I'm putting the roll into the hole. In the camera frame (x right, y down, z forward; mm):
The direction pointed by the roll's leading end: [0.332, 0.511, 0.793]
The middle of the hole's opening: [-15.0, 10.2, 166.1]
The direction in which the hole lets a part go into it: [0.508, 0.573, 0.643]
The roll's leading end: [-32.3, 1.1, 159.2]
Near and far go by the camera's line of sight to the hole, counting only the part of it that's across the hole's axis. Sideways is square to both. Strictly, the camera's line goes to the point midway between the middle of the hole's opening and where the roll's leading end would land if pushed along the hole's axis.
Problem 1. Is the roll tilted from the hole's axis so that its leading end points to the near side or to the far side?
Far side
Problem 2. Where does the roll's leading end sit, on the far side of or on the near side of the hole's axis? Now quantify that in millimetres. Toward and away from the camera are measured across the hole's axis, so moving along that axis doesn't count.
7.5 mm to the far side
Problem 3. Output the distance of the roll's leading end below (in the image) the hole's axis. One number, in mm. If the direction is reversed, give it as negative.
5.8
